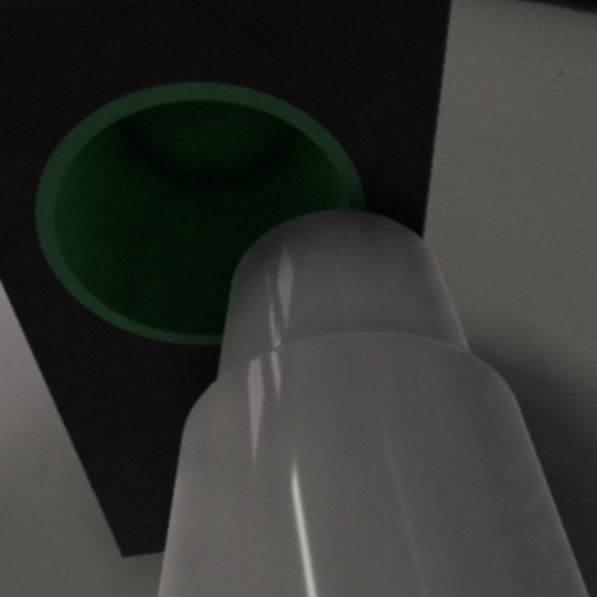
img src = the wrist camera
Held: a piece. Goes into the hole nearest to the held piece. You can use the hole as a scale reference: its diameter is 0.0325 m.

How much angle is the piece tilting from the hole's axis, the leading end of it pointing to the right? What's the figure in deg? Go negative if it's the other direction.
5.0
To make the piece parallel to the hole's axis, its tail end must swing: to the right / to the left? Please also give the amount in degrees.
5.0° right
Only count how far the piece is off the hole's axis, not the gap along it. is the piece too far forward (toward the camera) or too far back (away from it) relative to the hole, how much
too far back, 9.0 mm
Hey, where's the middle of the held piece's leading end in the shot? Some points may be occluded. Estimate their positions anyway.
(335, 288)
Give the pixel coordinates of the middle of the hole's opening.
(208, 234)
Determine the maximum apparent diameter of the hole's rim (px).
297
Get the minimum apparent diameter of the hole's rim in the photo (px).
234
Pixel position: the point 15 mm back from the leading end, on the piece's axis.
(346, 390)
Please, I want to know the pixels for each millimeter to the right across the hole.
9.0
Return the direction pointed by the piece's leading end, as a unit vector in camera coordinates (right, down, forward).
[-0.06, -0.62, 0.78]
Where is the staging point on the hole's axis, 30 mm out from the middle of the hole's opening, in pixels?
(204, 479)
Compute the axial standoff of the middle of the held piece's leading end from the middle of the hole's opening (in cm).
0.19
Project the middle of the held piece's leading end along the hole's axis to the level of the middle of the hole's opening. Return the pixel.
(333, 278)
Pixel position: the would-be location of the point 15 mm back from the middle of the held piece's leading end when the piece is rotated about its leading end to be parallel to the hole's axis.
(358, 386)
